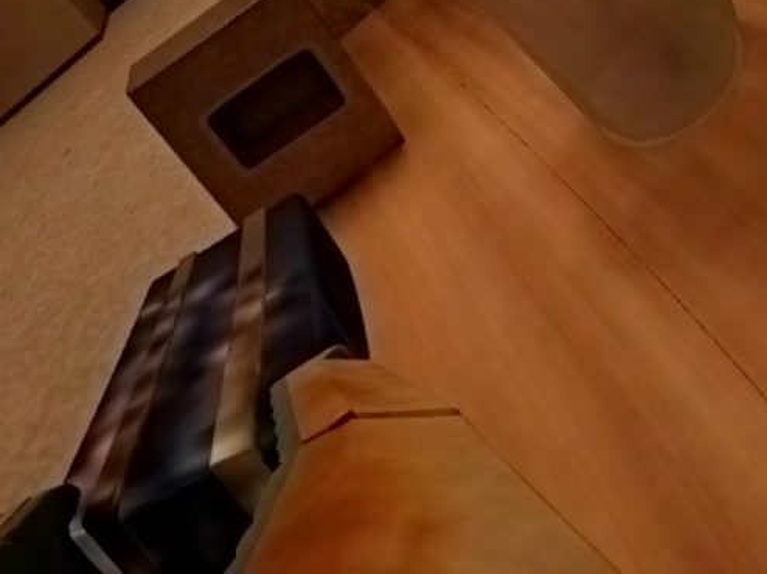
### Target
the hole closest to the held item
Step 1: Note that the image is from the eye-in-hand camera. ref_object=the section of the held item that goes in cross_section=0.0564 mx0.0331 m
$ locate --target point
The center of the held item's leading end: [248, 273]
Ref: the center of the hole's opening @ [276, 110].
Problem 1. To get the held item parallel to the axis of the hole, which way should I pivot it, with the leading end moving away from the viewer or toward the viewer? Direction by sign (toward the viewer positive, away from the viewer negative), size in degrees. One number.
16
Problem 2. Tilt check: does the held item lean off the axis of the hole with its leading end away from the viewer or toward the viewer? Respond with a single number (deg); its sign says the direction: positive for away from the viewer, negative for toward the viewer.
16
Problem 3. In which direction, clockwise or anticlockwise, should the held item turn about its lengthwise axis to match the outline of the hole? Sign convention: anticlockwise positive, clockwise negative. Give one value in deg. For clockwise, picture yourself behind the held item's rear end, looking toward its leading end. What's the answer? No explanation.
1
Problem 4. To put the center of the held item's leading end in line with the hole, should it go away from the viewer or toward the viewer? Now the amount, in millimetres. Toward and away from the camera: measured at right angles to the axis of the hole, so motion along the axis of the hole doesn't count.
away, 8.9 mm
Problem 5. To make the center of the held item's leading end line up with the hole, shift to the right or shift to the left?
right
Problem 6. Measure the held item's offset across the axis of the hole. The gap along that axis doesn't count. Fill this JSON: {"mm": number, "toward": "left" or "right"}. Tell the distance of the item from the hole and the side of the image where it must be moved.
{"mm": 20.8, "toward": "right"}
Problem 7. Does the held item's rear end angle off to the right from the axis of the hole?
no
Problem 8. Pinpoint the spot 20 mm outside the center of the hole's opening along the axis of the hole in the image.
[280, 128]
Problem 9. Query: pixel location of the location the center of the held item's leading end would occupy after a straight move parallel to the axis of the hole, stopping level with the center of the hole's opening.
[229, 102]
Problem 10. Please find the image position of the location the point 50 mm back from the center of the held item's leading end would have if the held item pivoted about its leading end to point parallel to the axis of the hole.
[258, 380]
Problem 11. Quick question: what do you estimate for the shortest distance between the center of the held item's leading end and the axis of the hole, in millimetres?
22.6 mm
